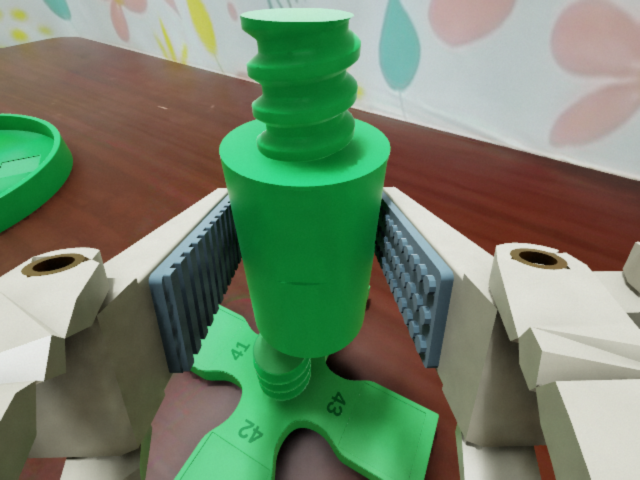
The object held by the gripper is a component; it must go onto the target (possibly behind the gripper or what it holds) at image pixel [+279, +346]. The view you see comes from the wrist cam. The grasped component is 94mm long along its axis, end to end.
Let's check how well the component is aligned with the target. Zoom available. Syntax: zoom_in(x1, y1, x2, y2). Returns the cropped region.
zoom_in(110, 100, 490, 480)
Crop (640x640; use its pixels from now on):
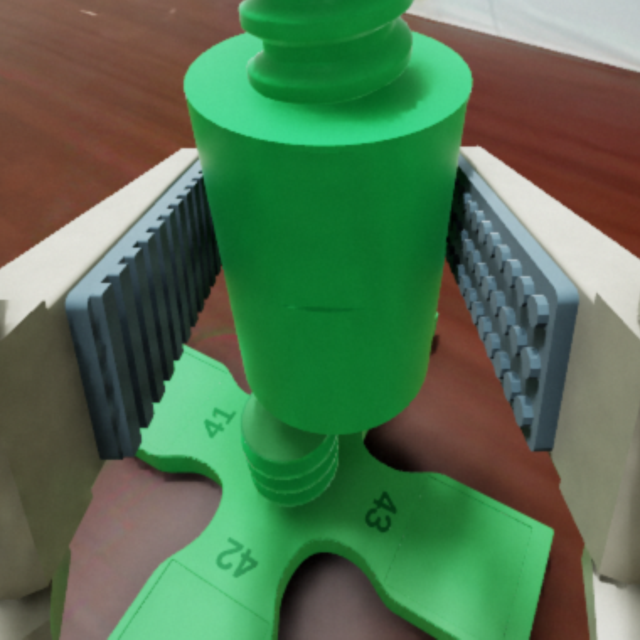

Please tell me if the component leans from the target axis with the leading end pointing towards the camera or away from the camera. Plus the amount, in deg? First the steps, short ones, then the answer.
If it were straight, the component would be seen about 34° from end-on
It's seen about 37° from end-on
Its rear end leans 37 - 34 = 3° away from the camera, so its leading end points towards the camera
Answer: 3° towards

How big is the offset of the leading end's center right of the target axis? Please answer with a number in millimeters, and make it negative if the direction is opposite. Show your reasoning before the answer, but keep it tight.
Leading end at (336,349), target at (286,415)
Gap along the axis ≈ 14.1 mm
Pushed straight on, it lands at (337,381)
Its miss has a component of 53.9 px right
Scale that way ≈ 4.16 px/mm
Offset = 53.9 / 4.16 = 13.0 mm
Answer: 13.0

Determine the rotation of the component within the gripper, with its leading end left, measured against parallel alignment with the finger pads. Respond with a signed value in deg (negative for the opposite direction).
0

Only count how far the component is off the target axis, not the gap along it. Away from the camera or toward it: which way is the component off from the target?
away

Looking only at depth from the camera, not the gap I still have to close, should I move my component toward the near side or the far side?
Toward the near side.
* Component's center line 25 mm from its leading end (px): (334,271)
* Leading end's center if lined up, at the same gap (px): (281,384)
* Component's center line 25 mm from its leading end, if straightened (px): (335,277)
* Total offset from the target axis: 14.9 mm
